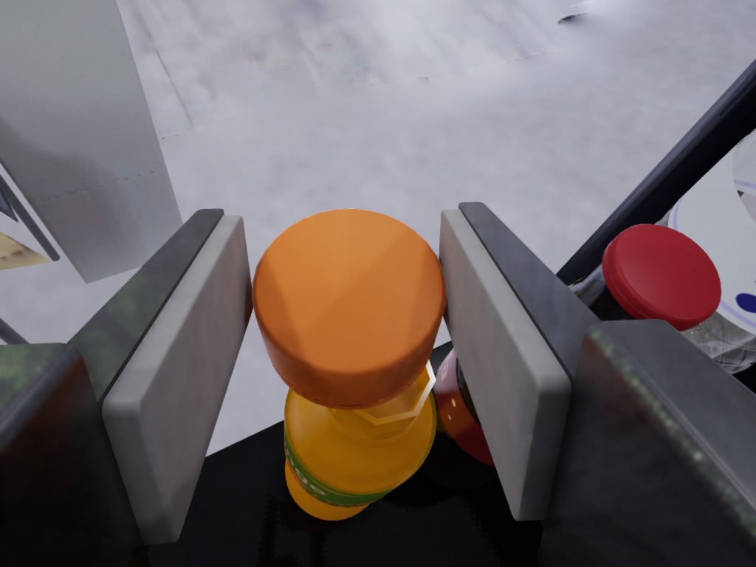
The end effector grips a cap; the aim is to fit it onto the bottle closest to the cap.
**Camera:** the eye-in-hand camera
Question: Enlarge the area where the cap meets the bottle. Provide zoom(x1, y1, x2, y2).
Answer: zoom(130, 150, 510, 530)
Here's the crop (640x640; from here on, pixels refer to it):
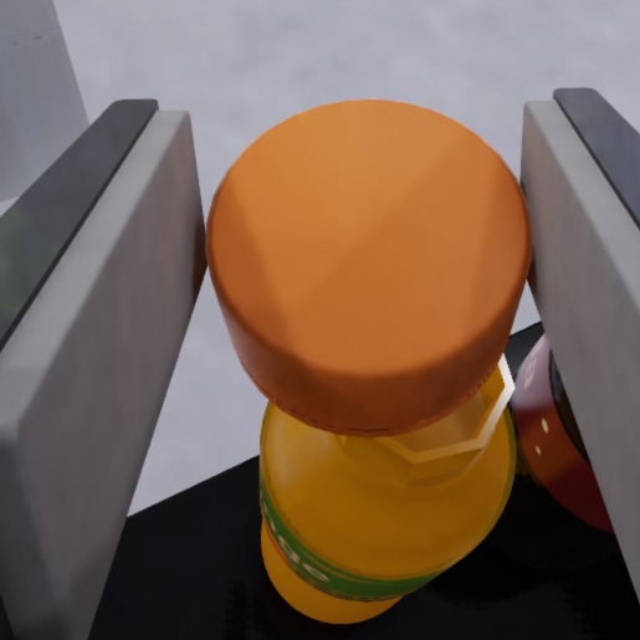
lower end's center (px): x=371, y=299
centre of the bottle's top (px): x=425, y=372
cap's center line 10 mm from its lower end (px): x=370, y=258
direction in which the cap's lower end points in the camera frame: [-0.04, 0.51, 0.86]
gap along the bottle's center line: 29.2 mm
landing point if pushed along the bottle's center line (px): x=348, y=381
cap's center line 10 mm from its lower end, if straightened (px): x=381, y=261

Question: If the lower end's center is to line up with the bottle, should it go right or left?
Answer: right

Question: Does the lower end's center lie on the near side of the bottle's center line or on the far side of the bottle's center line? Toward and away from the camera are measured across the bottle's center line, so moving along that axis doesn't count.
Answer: near side

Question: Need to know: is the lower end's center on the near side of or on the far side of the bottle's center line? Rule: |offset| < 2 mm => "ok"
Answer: near side

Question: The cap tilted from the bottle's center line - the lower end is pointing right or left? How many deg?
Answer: 6.7° right

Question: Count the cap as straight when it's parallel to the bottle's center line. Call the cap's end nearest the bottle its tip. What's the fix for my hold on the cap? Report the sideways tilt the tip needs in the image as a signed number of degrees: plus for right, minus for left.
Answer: -6.7°
